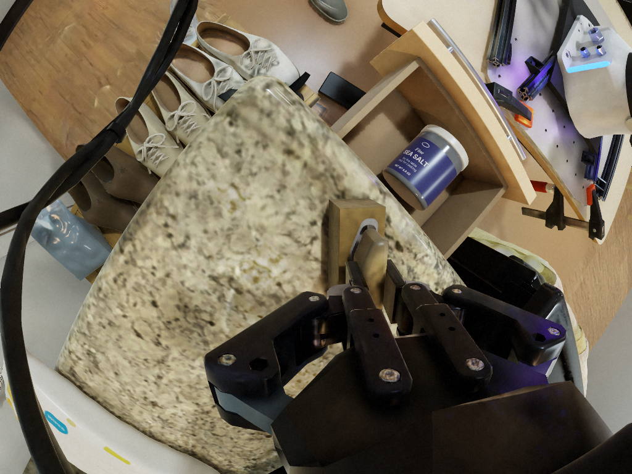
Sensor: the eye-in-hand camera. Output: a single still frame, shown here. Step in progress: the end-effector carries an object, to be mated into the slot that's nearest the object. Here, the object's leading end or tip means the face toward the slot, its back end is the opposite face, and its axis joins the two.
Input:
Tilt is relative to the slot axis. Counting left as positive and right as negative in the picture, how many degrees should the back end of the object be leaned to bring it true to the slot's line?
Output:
-7.1°

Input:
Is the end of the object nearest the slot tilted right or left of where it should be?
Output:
right

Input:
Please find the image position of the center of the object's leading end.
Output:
(363, 270)

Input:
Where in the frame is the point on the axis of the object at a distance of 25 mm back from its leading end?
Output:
(371, 288)

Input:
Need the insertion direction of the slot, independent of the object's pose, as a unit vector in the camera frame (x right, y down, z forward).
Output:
[-0.15, -0.29, 0.95]

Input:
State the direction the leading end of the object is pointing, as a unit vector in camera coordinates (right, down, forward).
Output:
[-0.03, -0.28, 0.96]

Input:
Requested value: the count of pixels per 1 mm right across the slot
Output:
1.5

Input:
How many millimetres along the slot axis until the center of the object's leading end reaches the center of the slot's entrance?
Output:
3.0 mm

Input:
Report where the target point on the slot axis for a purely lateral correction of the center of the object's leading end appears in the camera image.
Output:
(363, 270)

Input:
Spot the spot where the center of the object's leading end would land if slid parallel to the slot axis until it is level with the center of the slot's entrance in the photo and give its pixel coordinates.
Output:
(361, 268)

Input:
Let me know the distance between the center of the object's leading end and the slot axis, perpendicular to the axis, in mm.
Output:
0.4 mm
